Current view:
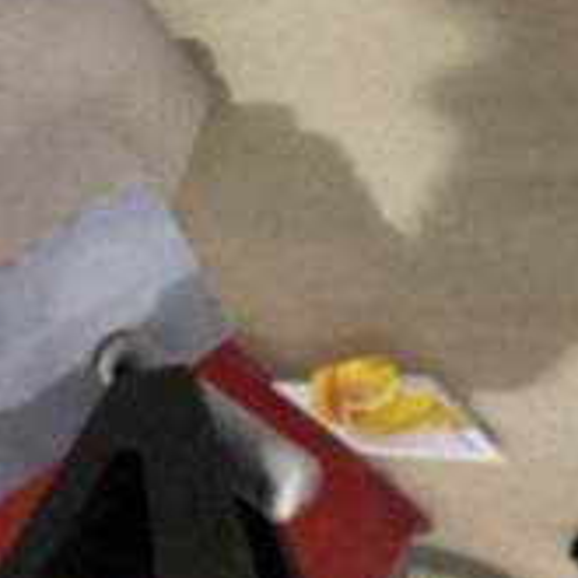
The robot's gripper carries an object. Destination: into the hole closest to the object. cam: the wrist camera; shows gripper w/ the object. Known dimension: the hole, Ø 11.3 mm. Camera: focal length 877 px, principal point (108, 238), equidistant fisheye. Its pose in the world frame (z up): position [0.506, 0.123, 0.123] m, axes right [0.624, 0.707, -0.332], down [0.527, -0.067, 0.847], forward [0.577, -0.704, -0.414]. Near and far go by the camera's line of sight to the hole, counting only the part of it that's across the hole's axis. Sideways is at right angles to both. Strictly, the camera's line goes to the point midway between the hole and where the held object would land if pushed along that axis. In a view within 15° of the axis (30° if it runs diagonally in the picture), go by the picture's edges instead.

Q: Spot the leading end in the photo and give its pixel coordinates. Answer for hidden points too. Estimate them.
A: (119, 356)

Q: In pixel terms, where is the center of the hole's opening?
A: (119, 357)

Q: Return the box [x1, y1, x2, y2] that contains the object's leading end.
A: [94, 330, 144, 383]

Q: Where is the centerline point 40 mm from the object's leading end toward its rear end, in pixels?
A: (278, 477)

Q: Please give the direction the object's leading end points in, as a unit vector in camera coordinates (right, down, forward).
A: [-0.55, -0.34, 0.76]

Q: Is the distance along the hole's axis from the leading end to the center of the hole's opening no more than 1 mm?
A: Yes

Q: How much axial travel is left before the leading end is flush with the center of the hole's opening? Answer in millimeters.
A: 0.4 mm

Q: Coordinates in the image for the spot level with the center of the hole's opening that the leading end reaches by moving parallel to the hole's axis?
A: (118, 355)

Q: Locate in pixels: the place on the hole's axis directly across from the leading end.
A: (120, 358)

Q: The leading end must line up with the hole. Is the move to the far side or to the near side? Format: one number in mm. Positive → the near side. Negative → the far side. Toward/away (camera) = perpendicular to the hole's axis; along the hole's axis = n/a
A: -0.4

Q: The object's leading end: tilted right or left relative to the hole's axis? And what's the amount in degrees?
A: Left, 9.5°

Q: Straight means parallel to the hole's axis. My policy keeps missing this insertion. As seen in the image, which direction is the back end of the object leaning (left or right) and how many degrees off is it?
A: Right, 9.5 degrees

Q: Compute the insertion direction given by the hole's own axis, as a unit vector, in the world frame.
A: [0.00, -0.83, -0.55]

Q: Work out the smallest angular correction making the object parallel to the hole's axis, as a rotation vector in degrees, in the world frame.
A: [9, -3, 4]
